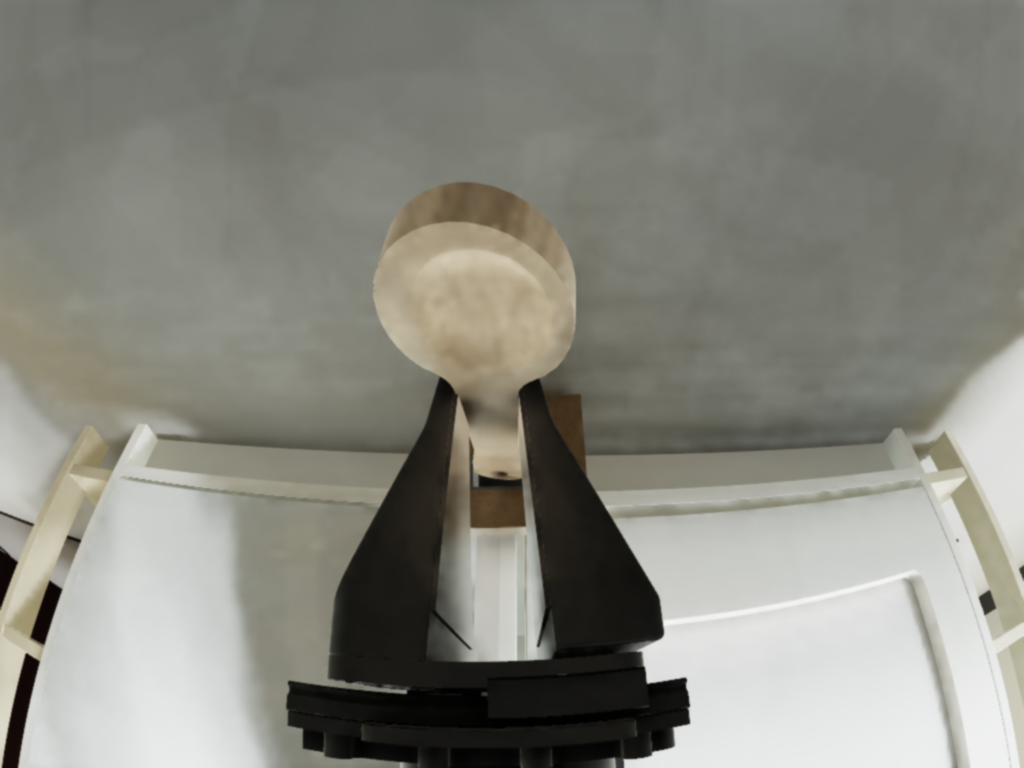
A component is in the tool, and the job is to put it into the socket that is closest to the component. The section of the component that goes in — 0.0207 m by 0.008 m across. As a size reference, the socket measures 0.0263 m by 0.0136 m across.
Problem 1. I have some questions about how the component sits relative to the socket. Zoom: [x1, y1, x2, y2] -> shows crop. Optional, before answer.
[430, 390, 550, 510]
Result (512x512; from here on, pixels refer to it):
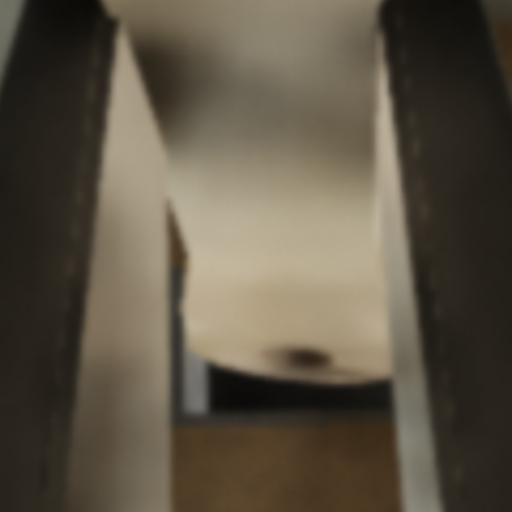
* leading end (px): (306,342)
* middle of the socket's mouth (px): (313,344)
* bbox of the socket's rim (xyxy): [184, 276, 446, 412]
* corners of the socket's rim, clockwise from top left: (184,282), (441,276), (446,407), (184,412)
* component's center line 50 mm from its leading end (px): (279,187)
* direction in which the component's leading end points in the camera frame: [0.02, 0.41, 0.91]
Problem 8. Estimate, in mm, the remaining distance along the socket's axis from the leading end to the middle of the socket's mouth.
Unclear from nearly end-on: probably 0 to 19 mm. A look from the side would help.
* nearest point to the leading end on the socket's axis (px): (312,334)
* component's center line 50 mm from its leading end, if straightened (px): (287,191)
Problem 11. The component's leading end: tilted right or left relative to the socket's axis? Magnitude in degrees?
right, 1°
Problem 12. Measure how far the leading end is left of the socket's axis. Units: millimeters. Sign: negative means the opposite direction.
0.6
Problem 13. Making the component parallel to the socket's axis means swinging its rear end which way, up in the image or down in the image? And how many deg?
0°
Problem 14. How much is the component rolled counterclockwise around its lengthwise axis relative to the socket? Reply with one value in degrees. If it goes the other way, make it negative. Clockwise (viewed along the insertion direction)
-6
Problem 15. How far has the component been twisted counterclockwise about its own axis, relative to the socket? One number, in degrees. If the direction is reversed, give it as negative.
-6
